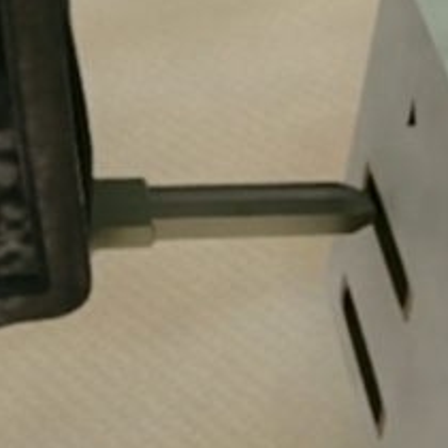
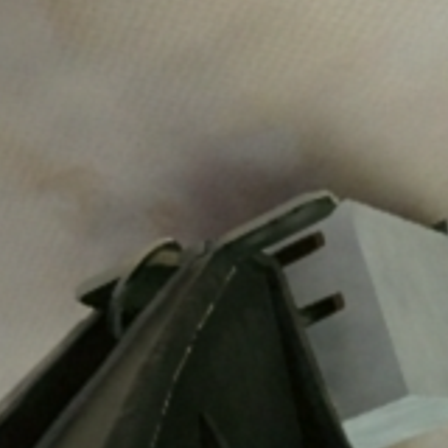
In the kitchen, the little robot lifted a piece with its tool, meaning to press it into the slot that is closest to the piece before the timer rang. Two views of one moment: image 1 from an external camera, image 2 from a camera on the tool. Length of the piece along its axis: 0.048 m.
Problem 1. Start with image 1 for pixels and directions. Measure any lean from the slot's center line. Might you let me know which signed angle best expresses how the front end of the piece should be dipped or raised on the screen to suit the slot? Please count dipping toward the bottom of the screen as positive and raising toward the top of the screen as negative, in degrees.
+5°
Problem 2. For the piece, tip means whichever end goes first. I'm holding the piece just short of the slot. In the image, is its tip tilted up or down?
Up
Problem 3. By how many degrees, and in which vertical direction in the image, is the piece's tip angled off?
5° up
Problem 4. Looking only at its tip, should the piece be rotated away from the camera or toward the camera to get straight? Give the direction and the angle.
Away from the camera, 4°
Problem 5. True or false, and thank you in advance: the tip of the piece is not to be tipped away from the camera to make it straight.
False
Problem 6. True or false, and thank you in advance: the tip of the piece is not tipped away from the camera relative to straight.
True
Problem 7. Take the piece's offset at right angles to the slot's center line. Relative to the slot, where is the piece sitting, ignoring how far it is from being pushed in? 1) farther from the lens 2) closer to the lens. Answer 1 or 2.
1
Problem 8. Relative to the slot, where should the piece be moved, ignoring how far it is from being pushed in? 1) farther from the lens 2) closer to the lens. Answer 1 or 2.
2
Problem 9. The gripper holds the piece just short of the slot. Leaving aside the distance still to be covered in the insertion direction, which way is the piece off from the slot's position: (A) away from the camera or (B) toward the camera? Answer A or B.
A
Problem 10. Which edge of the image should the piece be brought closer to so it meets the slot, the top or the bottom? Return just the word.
bottom
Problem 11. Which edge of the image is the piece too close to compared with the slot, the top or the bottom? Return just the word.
top
